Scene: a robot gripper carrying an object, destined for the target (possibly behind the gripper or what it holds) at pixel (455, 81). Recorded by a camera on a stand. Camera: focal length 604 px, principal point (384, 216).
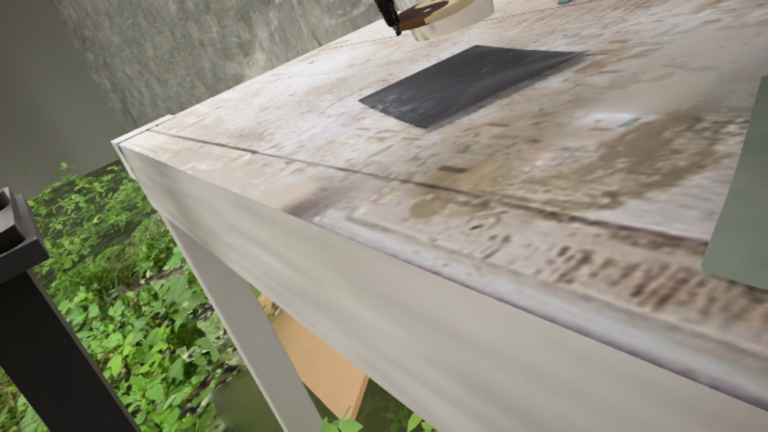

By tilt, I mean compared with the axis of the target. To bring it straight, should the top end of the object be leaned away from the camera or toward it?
Lean it 4.4 degrees away from the camera.
